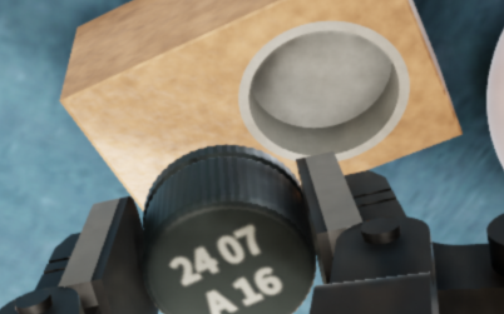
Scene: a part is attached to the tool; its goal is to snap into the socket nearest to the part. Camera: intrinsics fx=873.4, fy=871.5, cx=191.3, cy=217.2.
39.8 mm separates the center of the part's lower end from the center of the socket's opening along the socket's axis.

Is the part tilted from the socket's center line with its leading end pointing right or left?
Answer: Left
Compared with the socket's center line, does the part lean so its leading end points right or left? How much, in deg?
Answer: Left, 3 deg
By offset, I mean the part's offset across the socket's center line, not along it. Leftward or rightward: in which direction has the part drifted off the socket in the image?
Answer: Leftward
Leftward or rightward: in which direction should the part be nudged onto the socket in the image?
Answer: Rightward
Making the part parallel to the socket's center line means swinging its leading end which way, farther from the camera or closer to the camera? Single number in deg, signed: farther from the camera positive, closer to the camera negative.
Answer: -9
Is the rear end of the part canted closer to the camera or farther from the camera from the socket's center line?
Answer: Closer
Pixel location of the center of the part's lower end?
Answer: (225, 216)
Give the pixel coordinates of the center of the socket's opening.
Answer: (323, 96)
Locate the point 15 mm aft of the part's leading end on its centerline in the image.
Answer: (228, 262)
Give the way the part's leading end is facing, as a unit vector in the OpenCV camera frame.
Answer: [0.00, -0.53, 0.85]
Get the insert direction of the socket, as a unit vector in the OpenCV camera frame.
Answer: [0.02, -0.67, 0.75]
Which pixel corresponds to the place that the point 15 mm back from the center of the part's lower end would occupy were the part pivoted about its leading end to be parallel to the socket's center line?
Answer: (225, 273)
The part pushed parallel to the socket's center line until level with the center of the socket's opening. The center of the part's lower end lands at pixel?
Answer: (224, 98)
